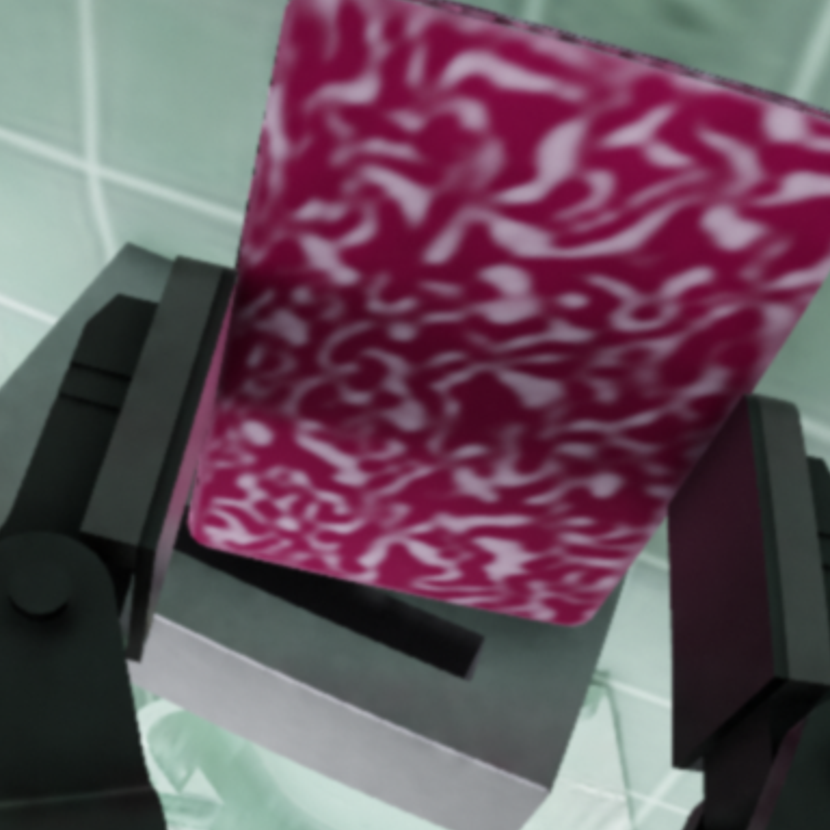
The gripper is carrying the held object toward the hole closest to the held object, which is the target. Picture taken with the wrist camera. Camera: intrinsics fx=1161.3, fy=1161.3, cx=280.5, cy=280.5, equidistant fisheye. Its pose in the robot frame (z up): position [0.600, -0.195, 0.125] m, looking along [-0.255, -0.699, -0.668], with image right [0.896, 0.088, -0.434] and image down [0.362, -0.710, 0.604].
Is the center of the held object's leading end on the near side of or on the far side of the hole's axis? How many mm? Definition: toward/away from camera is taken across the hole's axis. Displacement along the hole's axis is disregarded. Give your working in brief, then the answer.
Leading end at (384, 585), hole at (286, 575)
Gap along the axis ≈ 12.5 mm
Pushed straight in, it lands at (370, 628)
Its miss has a component of 31.9 px to the near side
Scale that way ≈ 5.74 px/mm
Offset = 31.9 / 5.74 = 5.6 mm
=> near side, 5.6 mm

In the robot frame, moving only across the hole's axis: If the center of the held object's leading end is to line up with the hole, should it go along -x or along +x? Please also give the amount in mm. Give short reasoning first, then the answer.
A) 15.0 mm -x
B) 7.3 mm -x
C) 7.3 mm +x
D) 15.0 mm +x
Move right ≈ -14.1 mm, along [0.98, 0.00, -0.22]
Move to the far side ≈ 5.6 mm, along [-0.22, 0.00, -0.98]
x: -14.1 × 0.98 + 5.6 × -0.22 = -15.0 mm
=> A

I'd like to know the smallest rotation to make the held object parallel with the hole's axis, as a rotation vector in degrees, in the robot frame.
[2, 0, 4]

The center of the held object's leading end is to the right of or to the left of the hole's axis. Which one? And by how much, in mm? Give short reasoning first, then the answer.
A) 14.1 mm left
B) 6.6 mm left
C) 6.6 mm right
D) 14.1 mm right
Leading end at (384, 585), hole at (286, 575)
Gap along the axis ≈ 12.5 mm
Pushed straight in, it lands at (370, 628)
Its miss has a component of 94.9 px right
Scale that way ≈ 6.72 px/mm
Offset = 94.9 / 6.72 = 14.1 mm
=> D

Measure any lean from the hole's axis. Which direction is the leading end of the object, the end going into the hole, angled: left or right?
left

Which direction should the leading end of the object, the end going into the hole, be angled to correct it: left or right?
right

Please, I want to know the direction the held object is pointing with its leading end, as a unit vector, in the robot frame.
[-0.07, -1.00, 0.03]

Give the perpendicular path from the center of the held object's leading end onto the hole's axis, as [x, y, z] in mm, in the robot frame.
[-15.0, 0.0, -2.3]

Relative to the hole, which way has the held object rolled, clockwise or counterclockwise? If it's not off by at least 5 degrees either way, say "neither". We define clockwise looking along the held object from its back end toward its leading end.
counterclockwise

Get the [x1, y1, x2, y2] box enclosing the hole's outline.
[91, 472, 489, 682]

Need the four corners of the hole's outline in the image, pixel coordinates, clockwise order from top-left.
(117, 472), (489, 638), (470, 682), (91, 508)

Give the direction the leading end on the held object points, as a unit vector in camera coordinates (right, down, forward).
[-0.16, 0.70, 0.69]

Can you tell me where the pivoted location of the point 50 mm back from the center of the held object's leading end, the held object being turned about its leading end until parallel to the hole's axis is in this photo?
(457, 344)
